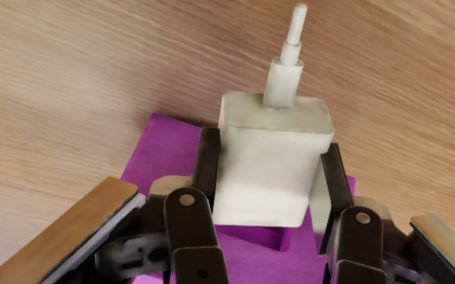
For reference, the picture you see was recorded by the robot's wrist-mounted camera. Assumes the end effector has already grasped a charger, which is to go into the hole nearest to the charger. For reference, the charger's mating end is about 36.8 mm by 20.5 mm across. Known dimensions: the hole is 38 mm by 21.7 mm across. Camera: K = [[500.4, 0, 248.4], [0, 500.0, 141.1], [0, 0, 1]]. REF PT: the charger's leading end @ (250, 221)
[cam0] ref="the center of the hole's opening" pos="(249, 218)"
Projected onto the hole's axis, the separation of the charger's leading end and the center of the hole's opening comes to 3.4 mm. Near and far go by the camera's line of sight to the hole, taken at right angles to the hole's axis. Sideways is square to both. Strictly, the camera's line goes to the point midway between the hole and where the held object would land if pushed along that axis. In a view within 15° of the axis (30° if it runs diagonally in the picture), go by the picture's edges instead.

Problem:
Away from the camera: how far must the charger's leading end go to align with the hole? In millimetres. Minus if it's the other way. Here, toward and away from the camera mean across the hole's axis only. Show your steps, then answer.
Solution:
Leading end at (250, 221), hole at (249, 218)
Gap along the axis ≈ 3.4 mm
Pushed straight in, it lands at (248, 225)
Its miss has a component of 7.2 px towards the camera
Scale that way ≈ 2.04 px/mm
Offset = 7.2 / 2.04 = 3.5 mm
Answer: +3.5
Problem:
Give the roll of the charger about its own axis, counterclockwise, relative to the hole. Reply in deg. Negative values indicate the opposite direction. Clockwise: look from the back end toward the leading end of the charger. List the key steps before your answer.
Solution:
Across its leading end, its midline runs from (233, 220) to (266, 222)
Matched to the hole, that would run from (233, 217) to (266, 225)
So it's rolled about 16° counterclockwise
Answer: +16
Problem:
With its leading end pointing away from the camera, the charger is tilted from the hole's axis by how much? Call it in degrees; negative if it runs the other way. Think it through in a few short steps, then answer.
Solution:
Leading end at (250, 221)
50 mm back along its center line: (273, 126)
If it were straight, that would be at (284, 146)
The difference has a component of 15.5 px away from the camera
At about 2.15 px/mm, that's 15.5 / 2.15 = 7.2 mm
Its back end leans asin(7.2 / 50) = 8° that way, so its leading end points towards the camera
Answer: -8
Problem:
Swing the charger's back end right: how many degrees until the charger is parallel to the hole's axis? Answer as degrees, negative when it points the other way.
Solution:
+7
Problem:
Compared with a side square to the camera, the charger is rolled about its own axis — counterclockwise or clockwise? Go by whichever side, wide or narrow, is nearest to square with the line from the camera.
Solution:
counterclockwise
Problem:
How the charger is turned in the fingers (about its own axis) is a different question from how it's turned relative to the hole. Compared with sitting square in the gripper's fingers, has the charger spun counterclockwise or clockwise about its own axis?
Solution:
counterclockwise
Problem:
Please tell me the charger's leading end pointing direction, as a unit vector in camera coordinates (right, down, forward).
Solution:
[-0.16, 0.76, 0.63]
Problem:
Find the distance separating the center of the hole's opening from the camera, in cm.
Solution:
21.2 cm
